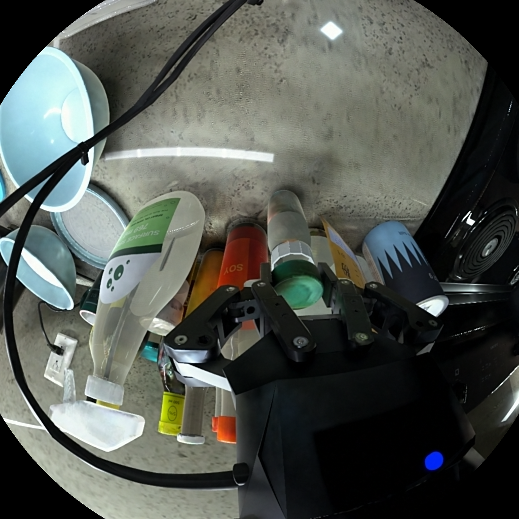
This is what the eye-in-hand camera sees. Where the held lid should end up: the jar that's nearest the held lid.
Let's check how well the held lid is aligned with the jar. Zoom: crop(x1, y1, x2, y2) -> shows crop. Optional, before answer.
crop(230, 240, 330, 340)
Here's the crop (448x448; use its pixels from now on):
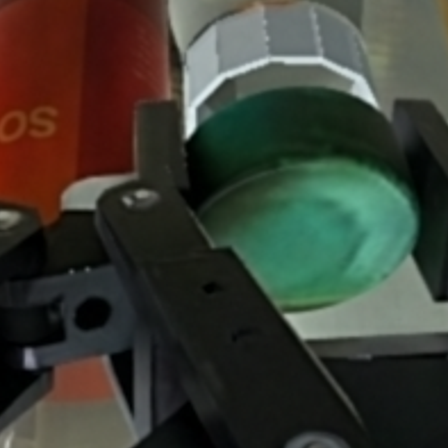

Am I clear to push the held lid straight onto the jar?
No. Swing the held lid's back end 2 degrees to the left and 6 degrees further from the camera, pivoting on its leading end. Then slide it straight on.

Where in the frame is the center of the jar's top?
[282, 124]

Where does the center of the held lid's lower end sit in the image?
[287, 171]

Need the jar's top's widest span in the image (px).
193 px

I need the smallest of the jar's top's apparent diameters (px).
125 px

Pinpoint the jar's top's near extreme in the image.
[273, 56]

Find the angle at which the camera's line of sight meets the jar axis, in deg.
50 degrees

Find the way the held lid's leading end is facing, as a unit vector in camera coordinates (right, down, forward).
[-0.01, -0.65, 0.76]

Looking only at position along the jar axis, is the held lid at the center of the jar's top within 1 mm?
no

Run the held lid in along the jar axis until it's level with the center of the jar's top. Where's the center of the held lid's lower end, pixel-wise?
[280, 122]

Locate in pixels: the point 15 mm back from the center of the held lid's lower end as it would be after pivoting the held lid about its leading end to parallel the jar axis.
[295, 241]
